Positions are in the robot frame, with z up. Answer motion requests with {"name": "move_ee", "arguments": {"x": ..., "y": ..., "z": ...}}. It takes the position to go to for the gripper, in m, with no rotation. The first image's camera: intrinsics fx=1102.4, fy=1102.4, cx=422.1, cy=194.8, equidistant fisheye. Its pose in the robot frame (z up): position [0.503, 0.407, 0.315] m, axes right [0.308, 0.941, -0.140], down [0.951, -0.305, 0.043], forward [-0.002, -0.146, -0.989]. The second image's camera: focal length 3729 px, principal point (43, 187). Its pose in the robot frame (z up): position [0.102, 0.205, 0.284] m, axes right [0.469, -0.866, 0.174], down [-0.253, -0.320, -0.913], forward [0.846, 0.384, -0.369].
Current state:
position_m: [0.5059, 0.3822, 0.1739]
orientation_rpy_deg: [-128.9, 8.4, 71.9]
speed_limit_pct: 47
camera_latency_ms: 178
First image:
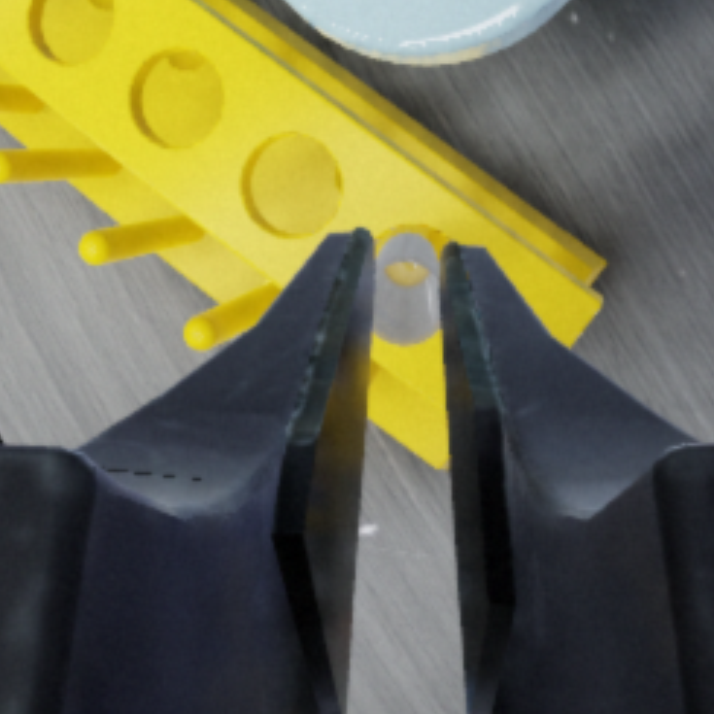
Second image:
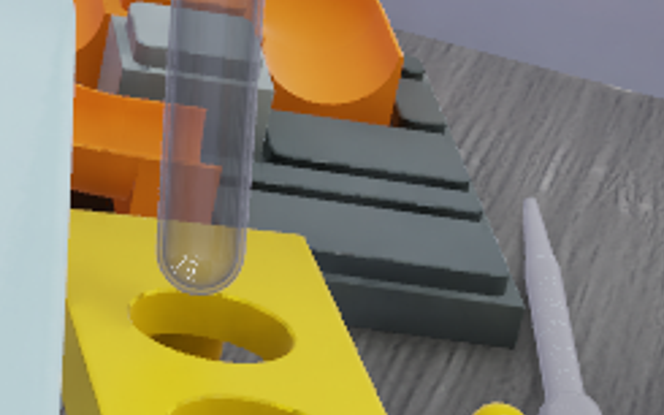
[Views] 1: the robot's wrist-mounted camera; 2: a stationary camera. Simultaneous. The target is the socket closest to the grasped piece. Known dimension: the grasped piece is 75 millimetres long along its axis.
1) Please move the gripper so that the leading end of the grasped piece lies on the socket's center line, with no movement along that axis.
{"name": "move_ee", "arguments": {"x": 0.5100, "y": 0.3810, "z": 0.1739}}
